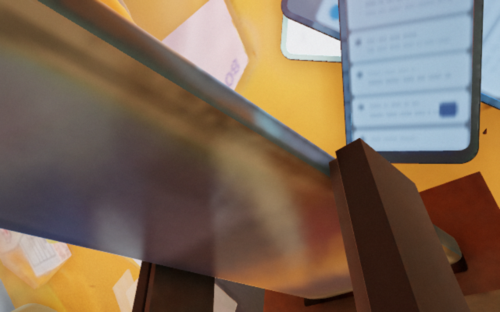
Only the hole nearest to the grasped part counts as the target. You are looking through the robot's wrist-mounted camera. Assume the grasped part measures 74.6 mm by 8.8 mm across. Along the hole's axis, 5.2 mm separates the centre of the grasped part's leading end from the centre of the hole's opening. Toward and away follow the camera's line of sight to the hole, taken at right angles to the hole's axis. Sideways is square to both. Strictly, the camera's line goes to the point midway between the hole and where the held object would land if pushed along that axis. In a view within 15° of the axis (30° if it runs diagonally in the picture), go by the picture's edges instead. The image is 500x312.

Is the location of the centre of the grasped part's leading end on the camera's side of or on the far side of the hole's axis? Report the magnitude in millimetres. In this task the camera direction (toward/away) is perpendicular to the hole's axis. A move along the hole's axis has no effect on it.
5 mm to the camera's side
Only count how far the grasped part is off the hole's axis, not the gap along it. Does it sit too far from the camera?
No.
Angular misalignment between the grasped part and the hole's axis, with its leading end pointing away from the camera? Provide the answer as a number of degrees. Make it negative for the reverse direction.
8.6
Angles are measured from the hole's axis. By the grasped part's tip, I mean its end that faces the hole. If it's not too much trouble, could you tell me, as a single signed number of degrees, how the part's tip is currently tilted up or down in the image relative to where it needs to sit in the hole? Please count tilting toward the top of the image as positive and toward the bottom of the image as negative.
+12.7°
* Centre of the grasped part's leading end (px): (381, 274)
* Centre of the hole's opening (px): (374, 277)
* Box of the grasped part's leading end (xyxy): [320, 243, 459, 299]
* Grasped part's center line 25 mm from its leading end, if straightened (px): (355, 248)
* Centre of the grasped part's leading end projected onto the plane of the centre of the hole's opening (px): (385, 279)
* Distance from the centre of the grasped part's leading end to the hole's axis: 6 mm
